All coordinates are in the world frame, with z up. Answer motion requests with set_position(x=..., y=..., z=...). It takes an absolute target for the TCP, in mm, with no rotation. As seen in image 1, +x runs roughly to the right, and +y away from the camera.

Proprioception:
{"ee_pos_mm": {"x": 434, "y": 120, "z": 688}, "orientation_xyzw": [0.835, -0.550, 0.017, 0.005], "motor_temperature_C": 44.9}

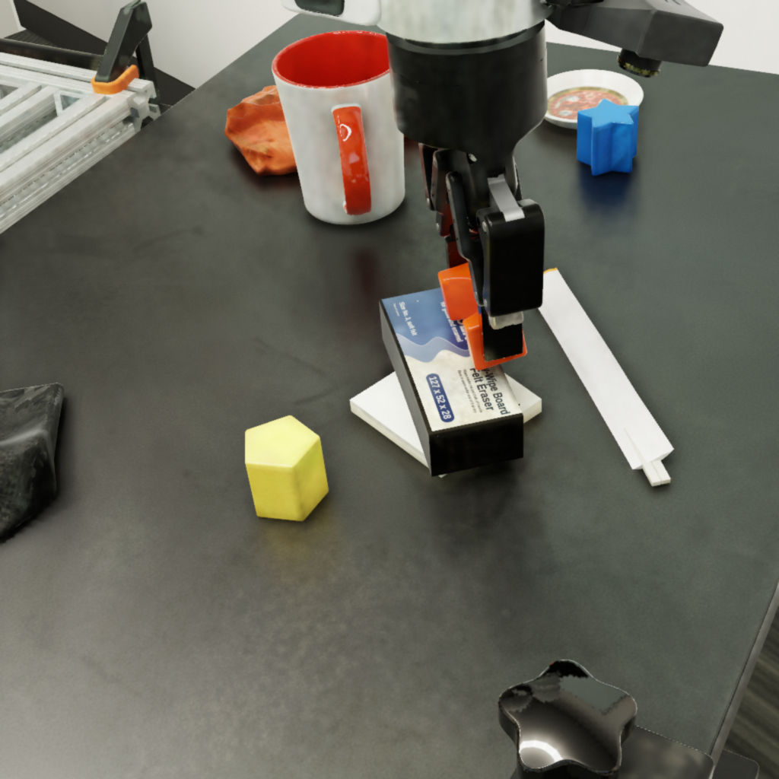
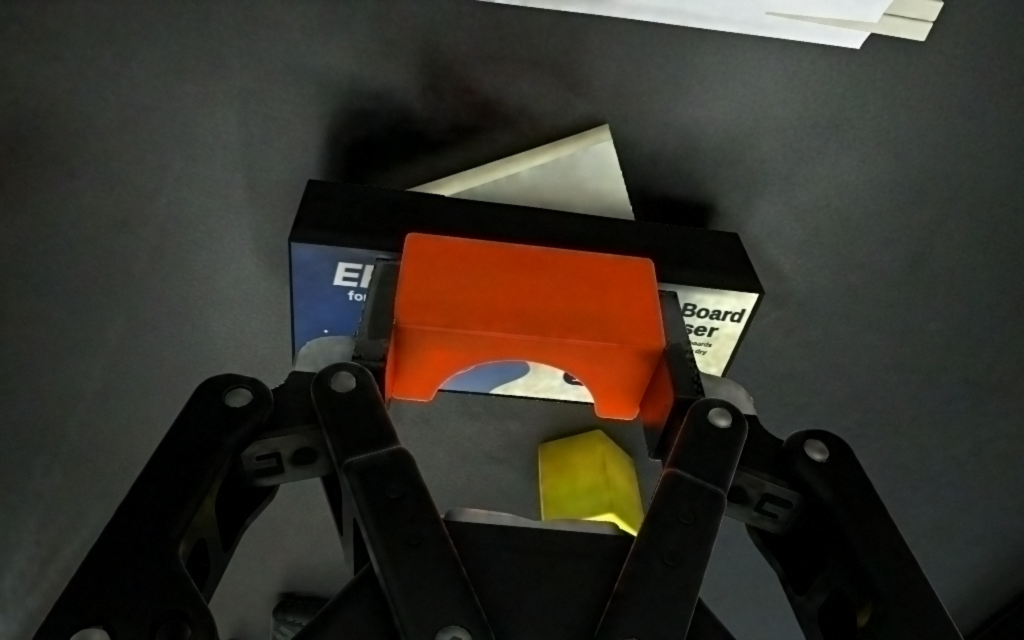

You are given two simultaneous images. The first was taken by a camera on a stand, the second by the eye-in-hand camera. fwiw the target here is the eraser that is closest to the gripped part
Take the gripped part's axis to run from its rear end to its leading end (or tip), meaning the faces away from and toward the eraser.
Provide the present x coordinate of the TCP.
434

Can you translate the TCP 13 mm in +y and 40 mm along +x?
set_position(x=474, y=133, z=688)

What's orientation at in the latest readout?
[0.835, -0.550, 0.017, 0.005]
